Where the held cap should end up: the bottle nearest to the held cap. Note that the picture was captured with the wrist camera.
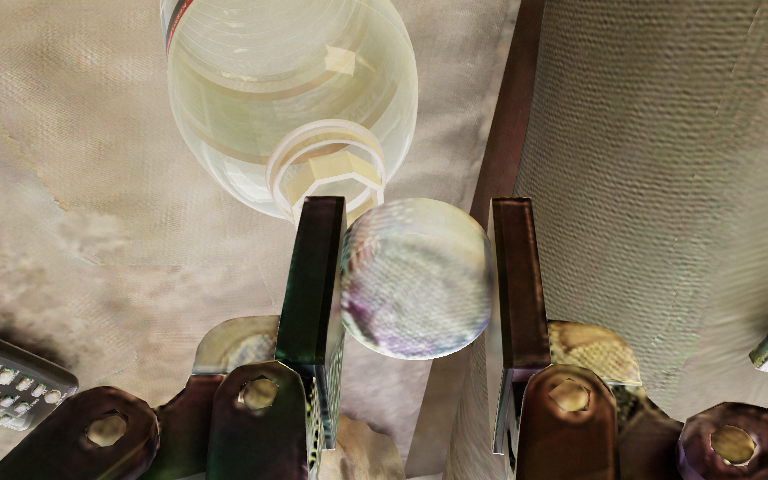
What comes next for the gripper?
Tilt the held cap's back end 14 deg to the right and 13 deg away from the viewer, pivoting on its leading end. Shift the held cap 10 mm to the left and 18 mm away from the viewer. Then push it straight on.
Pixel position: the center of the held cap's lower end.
(415, 264)
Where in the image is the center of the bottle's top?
(339, 211)
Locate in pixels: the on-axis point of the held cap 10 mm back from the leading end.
(414, 300)
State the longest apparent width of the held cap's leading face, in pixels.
157 px
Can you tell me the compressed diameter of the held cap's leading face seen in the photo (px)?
127 px
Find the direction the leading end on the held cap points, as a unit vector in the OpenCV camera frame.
[0.04, -0.57, 0.82]
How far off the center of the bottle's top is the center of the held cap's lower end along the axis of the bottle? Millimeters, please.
39 mm
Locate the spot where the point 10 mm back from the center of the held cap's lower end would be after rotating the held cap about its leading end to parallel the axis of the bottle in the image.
(433, 306)
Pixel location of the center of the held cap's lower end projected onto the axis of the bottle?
(386, 345)
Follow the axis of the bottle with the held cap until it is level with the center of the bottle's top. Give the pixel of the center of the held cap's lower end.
(360, 132)
